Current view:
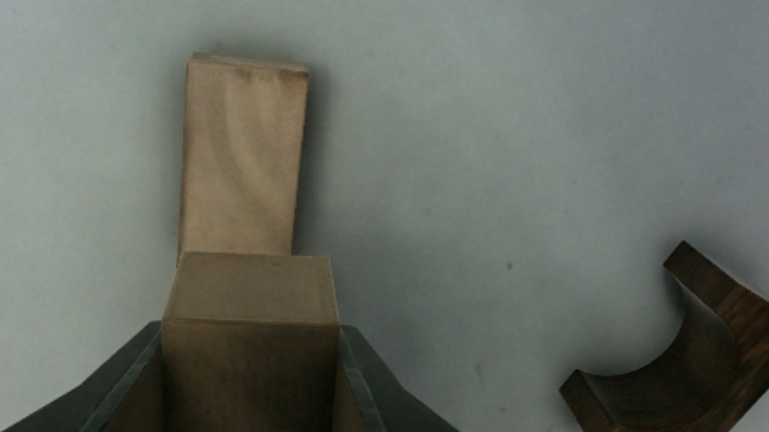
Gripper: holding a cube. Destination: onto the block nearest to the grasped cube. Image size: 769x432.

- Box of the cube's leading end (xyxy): [180, 249, 329, 381]
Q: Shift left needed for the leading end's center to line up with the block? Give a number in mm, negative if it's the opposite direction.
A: +6
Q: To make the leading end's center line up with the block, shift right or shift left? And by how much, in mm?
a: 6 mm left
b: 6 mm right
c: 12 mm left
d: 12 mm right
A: a
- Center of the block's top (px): x=235, y=236
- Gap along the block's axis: 45 mm
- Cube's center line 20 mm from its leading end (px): x=250, y=368
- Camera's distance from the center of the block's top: 20.6 cm
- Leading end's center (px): x=253, y=317
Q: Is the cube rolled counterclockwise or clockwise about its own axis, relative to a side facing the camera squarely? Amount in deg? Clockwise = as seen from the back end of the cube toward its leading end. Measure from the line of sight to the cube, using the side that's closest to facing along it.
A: 1° counterclockwise
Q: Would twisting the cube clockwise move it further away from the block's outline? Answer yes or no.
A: No
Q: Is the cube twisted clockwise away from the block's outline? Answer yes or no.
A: No
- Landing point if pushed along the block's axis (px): x=257, y=235
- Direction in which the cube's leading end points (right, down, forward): [-0.03, -0.34, 0.94]
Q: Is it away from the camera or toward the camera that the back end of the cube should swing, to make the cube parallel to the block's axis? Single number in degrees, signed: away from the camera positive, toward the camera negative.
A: +1
